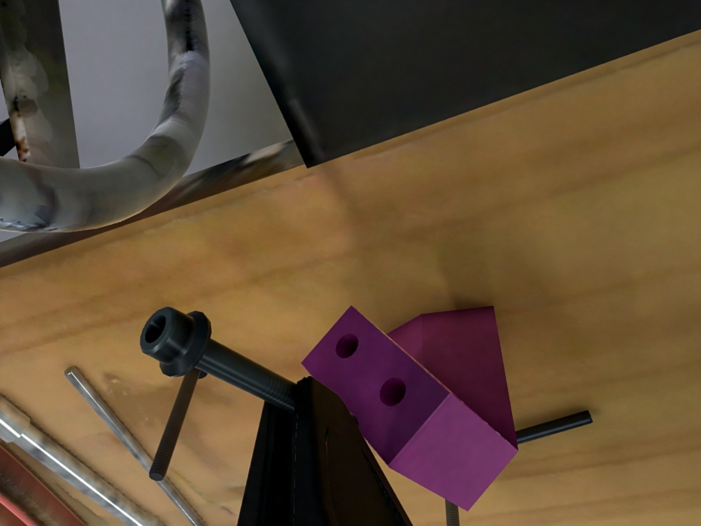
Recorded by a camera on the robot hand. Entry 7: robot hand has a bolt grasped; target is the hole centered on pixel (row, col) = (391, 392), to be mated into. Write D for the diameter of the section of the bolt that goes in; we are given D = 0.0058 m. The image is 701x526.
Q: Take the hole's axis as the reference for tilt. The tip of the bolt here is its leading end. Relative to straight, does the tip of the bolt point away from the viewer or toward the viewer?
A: toward
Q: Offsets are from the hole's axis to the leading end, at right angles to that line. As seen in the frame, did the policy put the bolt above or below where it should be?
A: Below
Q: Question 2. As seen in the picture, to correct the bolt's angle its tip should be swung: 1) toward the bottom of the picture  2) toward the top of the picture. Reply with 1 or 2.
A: 1
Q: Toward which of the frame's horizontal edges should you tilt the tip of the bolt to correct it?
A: Toward the bottom edge
